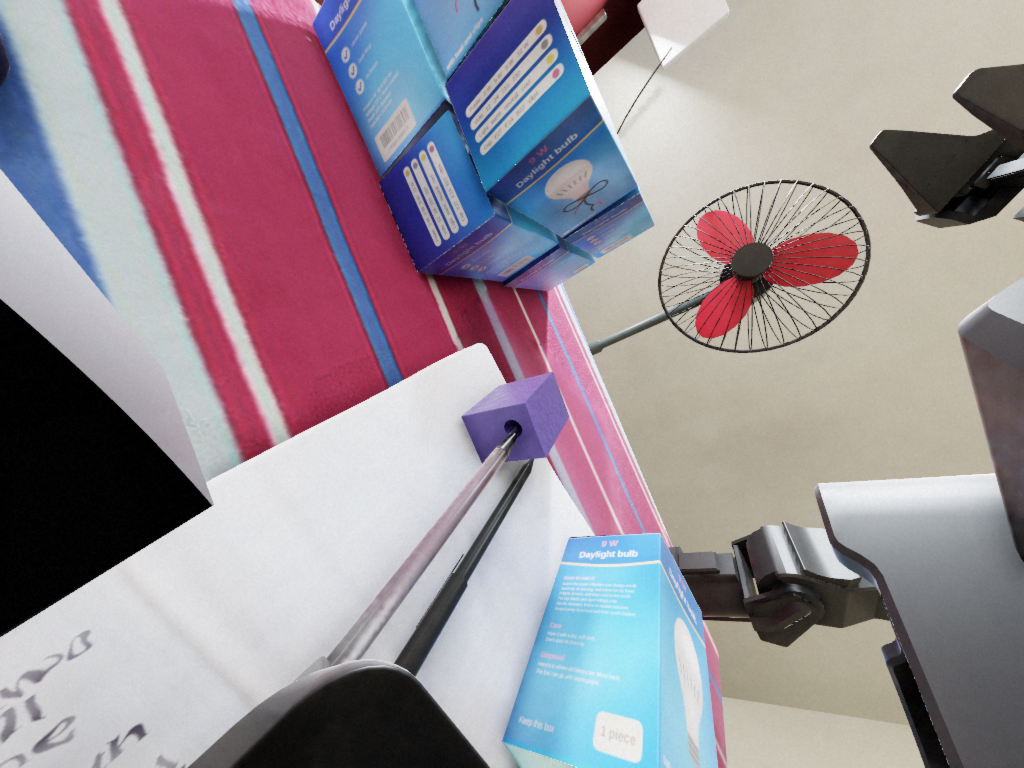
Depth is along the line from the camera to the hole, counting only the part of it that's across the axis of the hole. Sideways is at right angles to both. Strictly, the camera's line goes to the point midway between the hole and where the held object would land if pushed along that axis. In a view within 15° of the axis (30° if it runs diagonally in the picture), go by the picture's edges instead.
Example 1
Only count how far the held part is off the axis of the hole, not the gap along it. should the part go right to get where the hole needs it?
no
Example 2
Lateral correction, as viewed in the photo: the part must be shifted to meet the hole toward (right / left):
Left
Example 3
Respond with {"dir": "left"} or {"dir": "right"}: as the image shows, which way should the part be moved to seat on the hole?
{"dir": "left"}
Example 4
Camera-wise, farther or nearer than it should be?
Farther
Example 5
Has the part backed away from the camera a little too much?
Yes
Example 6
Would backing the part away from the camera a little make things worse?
Yes
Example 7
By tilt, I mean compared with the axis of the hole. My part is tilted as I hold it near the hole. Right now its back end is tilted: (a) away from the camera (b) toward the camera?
a
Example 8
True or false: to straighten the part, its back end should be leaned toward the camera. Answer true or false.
true
